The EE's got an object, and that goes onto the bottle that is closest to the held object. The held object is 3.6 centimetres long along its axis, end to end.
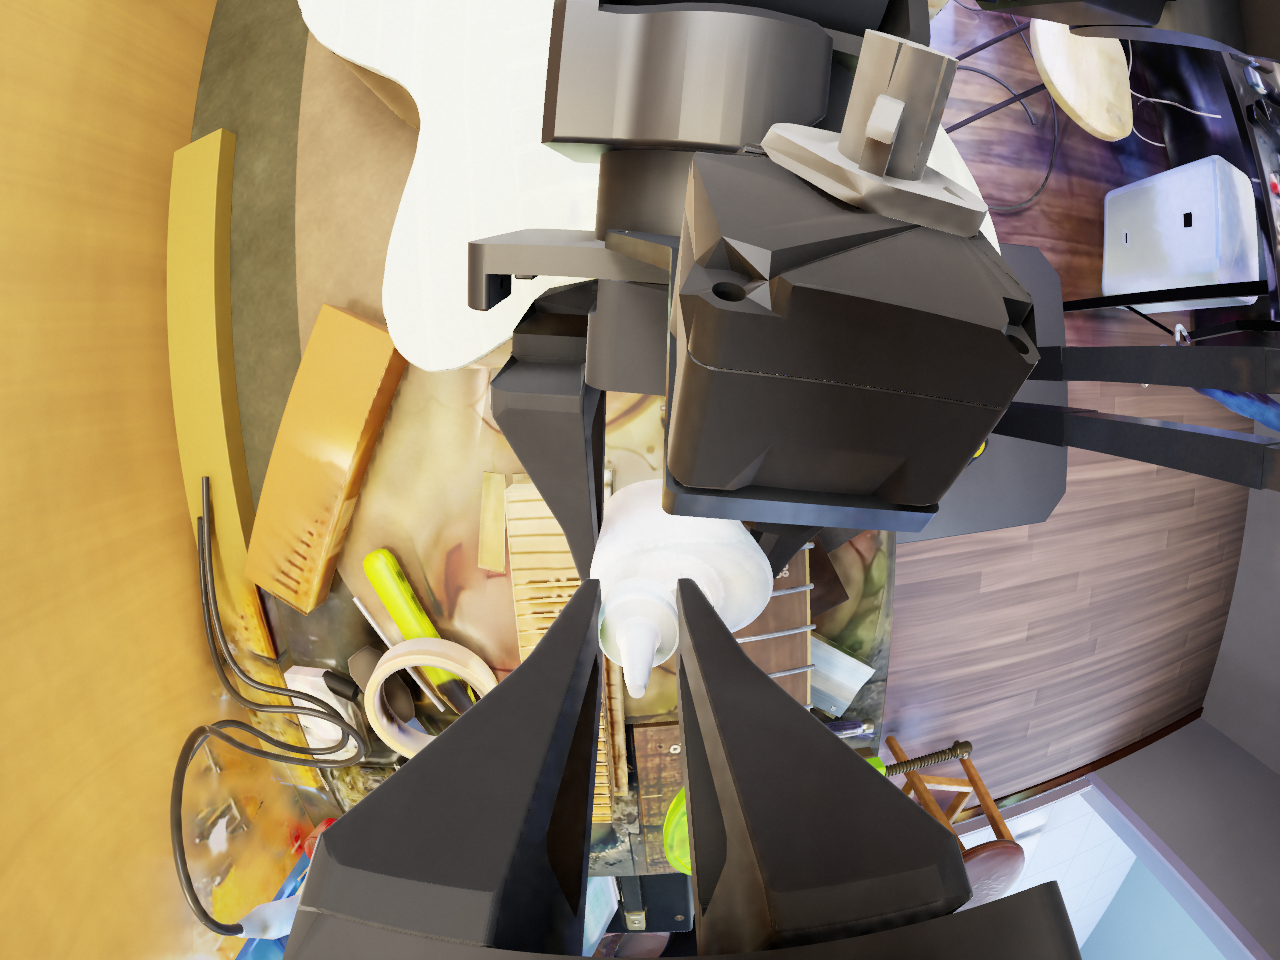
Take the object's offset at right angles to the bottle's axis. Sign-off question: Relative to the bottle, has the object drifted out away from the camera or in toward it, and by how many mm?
In toward the camera, 1.4 mm
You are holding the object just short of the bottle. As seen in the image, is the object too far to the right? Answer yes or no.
No
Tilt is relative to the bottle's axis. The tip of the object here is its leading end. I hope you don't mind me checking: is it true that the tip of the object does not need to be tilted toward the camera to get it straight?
No
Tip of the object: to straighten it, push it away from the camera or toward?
Toward
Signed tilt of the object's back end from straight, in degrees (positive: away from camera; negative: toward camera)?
-4.9°
